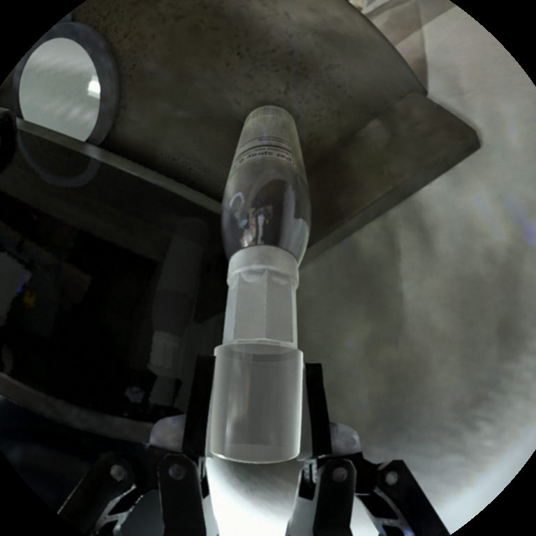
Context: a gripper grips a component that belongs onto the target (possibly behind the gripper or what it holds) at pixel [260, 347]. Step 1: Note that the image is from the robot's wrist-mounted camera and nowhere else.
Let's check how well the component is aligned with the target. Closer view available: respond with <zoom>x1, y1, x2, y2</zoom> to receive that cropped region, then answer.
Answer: <zoom>170, 300, 360, 490</zoom>
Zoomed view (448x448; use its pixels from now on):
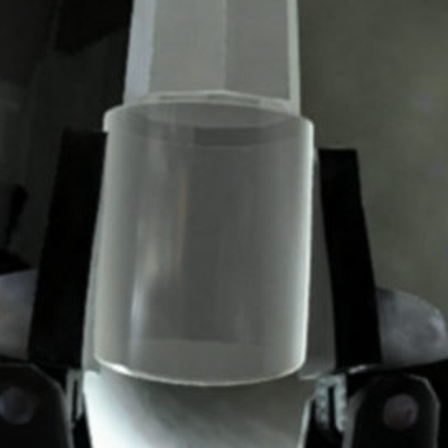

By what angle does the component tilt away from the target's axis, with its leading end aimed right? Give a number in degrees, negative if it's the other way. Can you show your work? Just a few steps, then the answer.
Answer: Leading end at (208, 128)
30 mm back along its center line: (200, 300)
If it were straight, that would be at (202, 299)
The difference has a component of 2.0 px left
At about 6.25 px/mm, that's 2.0 / 6.25 = 0.3 mm
Its rear end leans asin(0.3 / 30) = 1° that way, so its leading end points right
Answer: 1

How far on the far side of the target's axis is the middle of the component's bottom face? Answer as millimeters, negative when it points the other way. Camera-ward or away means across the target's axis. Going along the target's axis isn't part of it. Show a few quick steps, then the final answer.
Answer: Leading end at (208, 128), target at (212, 112)
Gap along the axis ≈ 2.3 mm
Pushed straight on, it lands at (208, 115)
Its miss has a component of 3.4 px to the far side
Scale that way ≈ 1.2 px/mm
Offset = 3.4 / 1.2 = 2.8 mm
Answer: 2.8

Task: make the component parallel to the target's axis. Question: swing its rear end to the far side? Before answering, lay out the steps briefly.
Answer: If it were straight, the component would be seen about 79° from end-on
It's seen about 77° from end-on
Its rear end leans 79 - 77 = 2° to the near side, so its leading end points to the far side
Answer: Yes
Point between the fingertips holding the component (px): (206, 163)
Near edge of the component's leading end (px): (209, 100)
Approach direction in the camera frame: [0.02, -0.84, 0.54]
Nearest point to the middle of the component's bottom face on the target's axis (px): (211, 125)
